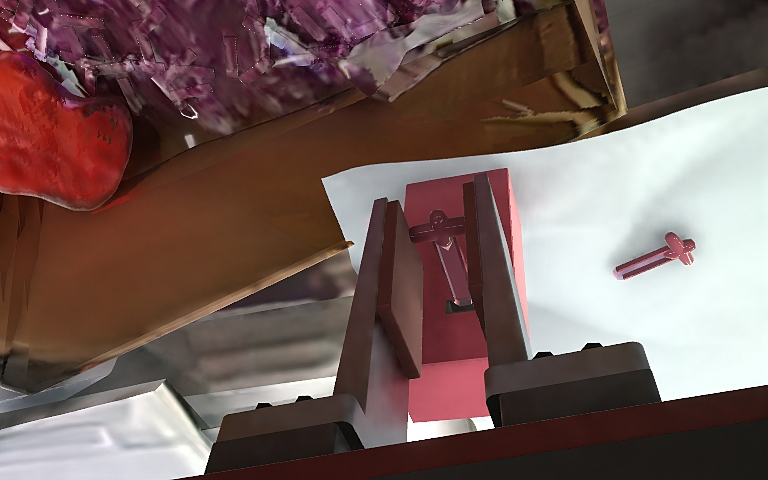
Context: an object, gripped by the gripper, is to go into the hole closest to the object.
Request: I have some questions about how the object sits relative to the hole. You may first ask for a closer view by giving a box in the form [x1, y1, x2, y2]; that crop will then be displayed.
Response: [390, 220, 520, 350]
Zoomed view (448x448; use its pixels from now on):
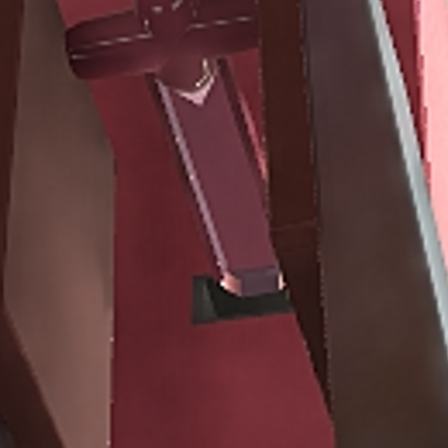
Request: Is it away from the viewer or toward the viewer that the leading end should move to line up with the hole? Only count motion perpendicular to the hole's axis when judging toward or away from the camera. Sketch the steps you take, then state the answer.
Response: Leading end at [260, 286], hole at [254, 292]
Gap along the axis ≈ 2.5 mm
Pushed straight in, it lands at [267, 305]
Its miss has a component of 16.6 px toward the viewer
Scale that way ≈ 9.1 px/mm
Offset = 16.6 / 9.1 = 1.8 mm
Final answer: away
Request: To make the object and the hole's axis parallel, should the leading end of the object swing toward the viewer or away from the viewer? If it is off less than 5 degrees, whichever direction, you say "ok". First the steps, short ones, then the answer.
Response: If it were straight, the object would be seen about 43° from end-on
It's seen about 52° from end-on
Its rear end leans 52 - 43 = 9° away from the viewer, so its leading end points toward the viewer
Final answer: away
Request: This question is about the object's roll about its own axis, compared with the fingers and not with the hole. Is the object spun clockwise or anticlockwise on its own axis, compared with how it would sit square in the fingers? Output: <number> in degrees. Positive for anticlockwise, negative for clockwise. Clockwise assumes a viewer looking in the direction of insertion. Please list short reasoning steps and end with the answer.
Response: Across its leading end, its midline runs from [227, 292] to [294, 280]
Square in the fingers, that would run from [227, 292] to [294, 279]
So it's rolled about 2° clockwise
Final answer: -2
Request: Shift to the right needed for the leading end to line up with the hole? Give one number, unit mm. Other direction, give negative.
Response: -0.7
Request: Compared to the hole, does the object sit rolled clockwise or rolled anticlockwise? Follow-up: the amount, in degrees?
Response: anticlockwise, 1 degree
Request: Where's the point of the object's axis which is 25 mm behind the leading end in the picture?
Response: [178, 37]
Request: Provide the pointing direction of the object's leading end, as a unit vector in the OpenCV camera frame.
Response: [0.31, 0.80, 0.52]
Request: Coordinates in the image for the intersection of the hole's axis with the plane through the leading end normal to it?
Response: [247, 272]
